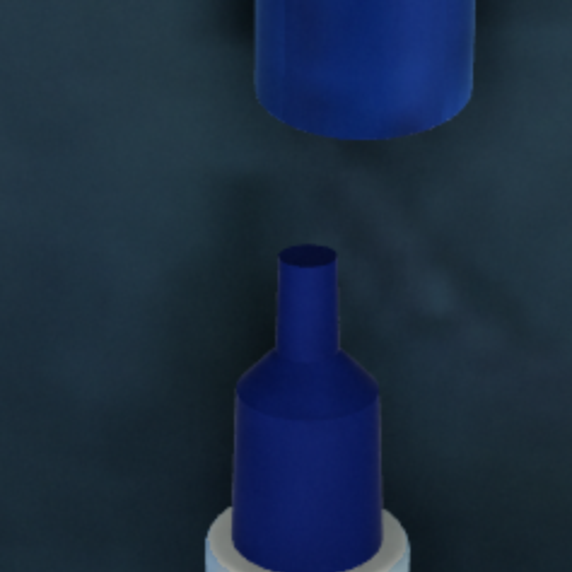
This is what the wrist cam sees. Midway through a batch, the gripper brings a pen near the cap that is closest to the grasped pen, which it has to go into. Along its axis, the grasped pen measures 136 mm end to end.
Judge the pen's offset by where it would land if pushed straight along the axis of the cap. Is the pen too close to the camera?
Yes.
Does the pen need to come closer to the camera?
No.
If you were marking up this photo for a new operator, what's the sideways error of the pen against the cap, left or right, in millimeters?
Left, 3.5 mm
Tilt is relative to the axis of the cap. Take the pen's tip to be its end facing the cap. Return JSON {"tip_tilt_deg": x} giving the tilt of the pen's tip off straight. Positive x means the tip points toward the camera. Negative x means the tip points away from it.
{"tip_tilt_deg": -11.4}
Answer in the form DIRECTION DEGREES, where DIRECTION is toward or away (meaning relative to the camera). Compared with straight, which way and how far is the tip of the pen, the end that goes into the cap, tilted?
away 11.4
